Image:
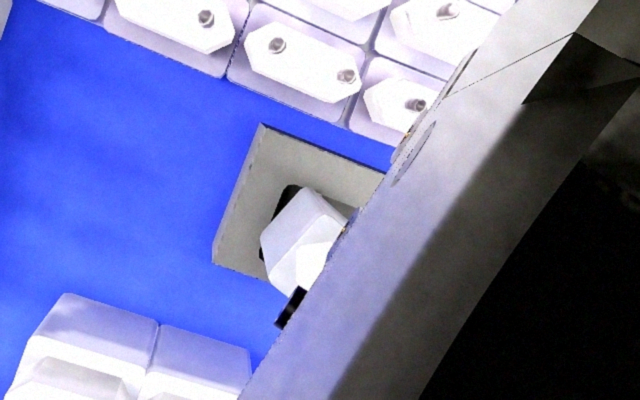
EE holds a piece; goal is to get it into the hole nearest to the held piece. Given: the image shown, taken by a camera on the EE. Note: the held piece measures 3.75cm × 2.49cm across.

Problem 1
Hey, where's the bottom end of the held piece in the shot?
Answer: (321, 245)
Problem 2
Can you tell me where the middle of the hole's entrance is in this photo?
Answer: (326, 241)
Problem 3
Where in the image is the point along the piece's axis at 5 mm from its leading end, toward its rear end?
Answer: (324, 249)
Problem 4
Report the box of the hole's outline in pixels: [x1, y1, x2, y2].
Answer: [255, 181, 396, 297]
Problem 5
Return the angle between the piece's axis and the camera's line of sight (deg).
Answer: 17.8 degrees
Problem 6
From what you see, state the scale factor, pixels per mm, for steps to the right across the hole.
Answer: 2.9
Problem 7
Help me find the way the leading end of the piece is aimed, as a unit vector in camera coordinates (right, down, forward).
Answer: [-0.15, -0.20, 0.97]
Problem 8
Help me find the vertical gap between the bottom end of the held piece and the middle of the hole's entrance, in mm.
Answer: 1.9 mm
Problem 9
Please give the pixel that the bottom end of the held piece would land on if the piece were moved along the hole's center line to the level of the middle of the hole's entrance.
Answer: (321, 244)
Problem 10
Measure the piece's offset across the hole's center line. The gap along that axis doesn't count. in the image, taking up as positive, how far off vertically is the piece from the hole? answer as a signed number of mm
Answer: -1.0 mm
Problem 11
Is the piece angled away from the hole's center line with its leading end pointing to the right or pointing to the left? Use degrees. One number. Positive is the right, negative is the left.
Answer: 0.2
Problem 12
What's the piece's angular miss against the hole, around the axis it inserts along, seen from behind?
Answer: 19.9 degrees clockwise
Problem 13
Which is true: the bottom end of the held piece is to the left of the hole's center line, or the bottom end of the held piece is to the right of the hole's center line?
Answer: Left
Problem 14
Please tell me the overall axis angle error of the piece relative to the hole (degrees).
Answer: 1.2 degrees
